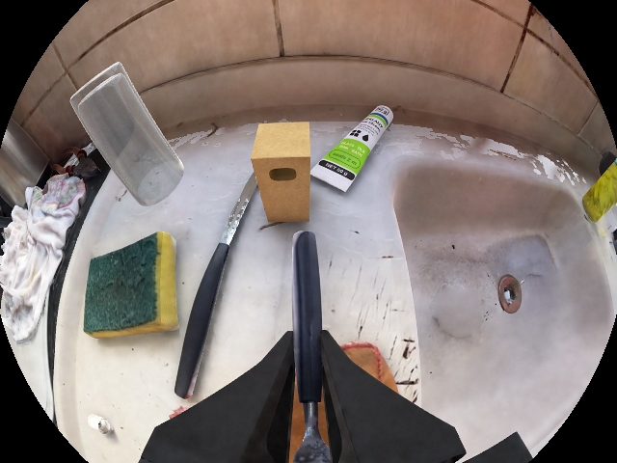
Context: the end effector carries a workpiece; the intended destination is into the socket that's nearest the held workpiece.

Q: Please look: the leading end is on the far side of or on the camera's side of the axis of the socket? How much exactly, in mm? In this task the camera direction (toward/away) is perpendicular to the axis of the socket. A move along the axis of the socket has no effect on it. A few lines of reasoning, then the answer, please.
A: Leading end at [304, 232], socket at [282, 174]
Gap along the axis ≈ 31.4 mm
Pushed straight in, it lands at [303, 188]
Its miss has a component of 13.0 px away from the camera
Scale that way ≈ 1.09 px/mm
Offset = 13.0 / 1.09 = 11.9 mm
Answer: 11.9 mm to the far side

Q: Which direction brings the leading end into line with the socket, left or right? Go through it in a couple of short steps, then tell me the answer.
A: Leading end at [304, 232], socket at [282, 174]
Gap along the axis ≈ 31.4 mm
Pushed straight in, it lands at [303, 188]
Its miss has a component of 21.4 px right
Scale that way ≈ 1.65 px/mm
Offset = 21.4 / 1.65 = 13.0 mm
Answer: left

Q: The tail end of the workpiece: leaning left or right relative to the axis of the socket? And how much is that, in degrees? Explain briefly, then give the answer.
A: Leading end at [304, 232]
50 mm back along its center line: [307, 325]
If it were straight, that would be at [305, 325]
The difference has a component of 1.4 px right
At about 2.13 px/mm, that's 1.4 / 2.13 = 0.7 mm
Its tail end leans asin(0.7 / 50) = 1° that way, so its leading end points left
Answer: 1° right

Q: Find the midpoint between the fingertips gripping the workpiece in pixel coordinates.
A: [307, 340]

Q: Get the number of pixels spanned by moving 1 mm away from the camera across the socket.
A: 1.2

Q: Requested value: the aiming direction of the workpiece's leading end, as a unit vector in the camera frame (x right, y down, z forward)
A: [-0.03, -0.87, 0.49]

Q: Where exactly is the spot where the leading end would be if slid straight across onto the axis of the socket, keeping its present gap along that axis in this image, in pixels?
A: [279, 220]
